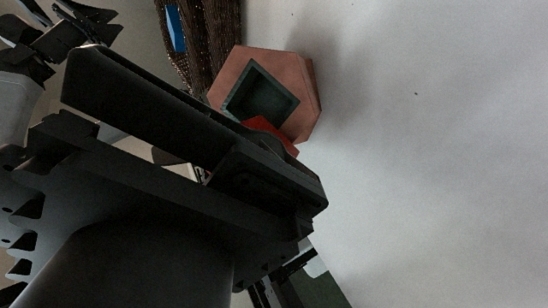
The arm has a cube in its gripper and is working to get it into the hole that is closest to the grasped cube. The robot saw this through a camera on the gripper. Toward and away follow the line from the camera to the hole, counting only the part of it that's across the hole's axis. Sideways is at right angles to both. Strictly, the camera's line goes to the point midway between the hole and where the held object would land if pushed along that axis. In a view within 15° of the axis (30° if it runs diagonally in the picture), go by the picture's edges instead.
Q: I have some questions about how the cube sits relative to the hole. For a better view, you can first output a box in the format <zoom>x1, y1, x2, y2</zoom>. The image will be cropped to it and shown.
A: <zoom>180, 20, 400, 240</zoom>
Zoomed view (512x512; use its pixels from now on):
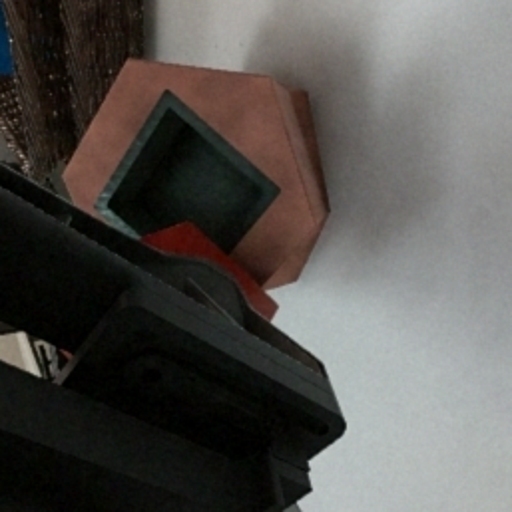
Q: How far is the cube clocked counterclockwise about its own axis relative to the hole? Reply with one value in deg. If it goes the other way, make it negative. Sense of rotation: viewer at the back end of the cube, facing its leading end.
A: -1
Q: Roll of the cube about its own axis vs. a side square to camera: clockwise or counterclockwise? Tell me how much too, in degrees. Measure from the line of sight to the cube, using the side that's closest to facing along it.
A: counterclockwise, 6°
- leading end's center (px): (197, 304)
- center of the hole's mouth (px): (180, 199)
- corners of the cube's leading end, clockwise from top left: (189, 219), (281, 305), (205, 379), (123, 302)
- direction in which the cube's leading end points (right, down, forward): [0.30, -0.31, 0.90]
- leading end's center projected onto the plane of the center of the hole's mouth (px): (205, 297)
